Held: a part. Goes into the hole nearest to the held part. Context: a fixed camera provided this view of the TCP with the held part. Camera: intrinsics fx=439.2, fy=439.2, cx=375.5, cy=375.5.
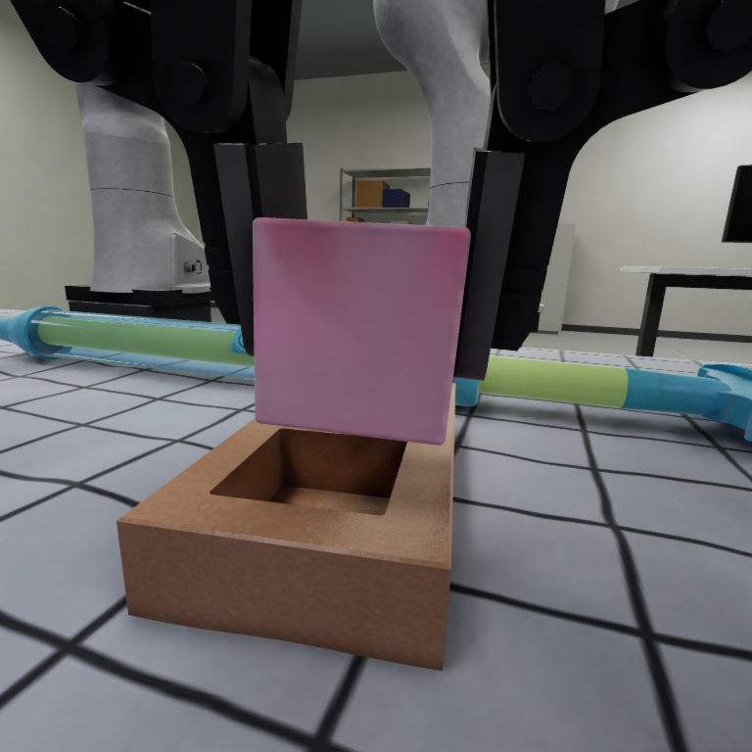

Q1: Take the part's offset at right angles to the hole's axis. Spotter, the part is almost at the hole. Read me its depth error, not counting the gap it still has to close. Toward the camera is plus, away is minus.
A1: +7.1 mm
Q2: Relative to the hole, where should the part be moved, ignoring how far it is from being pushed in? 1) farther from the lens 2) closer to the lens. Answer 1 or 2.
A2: 1
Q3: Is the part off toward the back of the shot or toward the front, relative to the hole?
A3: Toward the front
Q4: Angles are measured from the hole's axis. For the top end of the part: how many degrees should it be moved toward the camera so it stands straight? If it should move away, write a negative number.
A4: -2°
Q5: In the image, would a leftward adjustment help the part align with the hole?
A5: Yes
